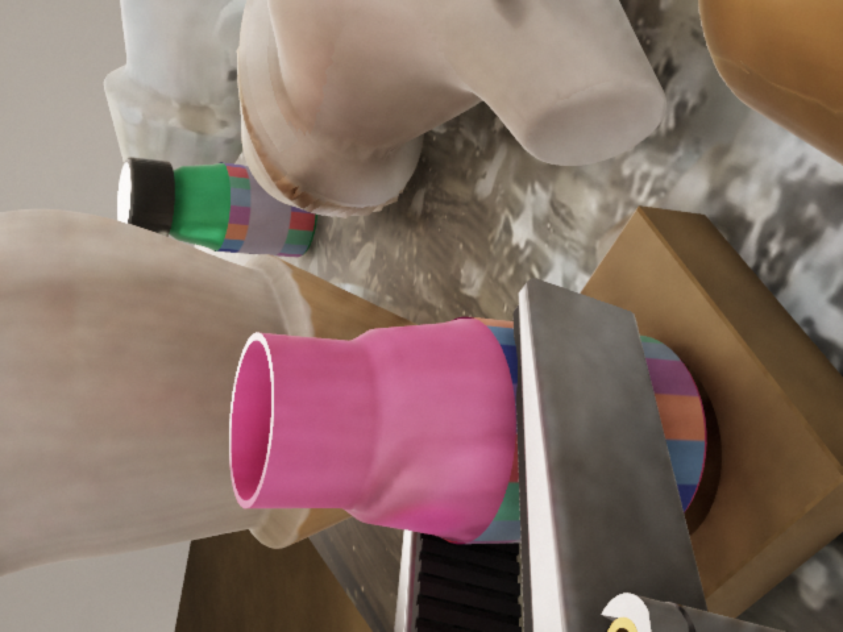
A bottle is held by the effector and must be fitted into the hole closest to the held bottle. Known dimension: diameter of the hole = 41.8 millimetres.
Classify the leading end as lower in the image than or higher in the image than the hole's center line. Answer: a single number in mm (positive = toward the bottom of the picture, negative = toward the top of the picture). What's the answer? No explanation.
-2
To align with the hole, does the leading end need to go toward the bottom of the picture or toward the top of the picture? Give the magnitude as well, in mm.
2 mm down
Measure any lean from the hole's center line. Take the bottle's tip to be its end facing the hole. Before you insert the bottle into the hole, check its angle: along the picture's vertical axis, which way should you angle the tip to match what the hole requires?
Up
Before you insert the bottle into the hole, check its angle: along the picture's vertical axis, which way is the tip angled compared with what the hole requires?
Down
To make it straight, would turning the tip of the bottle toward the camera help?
No
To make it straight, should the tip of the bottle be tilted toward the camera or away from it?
The tip should be tilted 4° away from the camera.
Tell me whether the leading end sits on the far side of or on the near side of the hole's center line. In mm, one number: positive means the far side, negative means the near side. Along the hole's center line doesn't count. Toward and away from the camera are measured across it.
-4
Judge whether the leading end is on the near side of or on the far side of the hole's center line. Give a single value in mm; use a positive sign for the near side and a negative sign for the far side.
+4
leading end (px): (638, 435)
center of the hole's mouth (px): (640, 444)
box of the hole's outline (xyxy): [574, 343, 721, 548]
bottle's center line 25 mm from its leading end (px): (533, 431)
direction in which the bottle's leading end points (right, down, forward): [0.90, 0.09, 0.42]
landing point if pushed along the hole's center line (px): (652, 435)
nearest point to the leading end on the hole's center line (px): (626, 445)
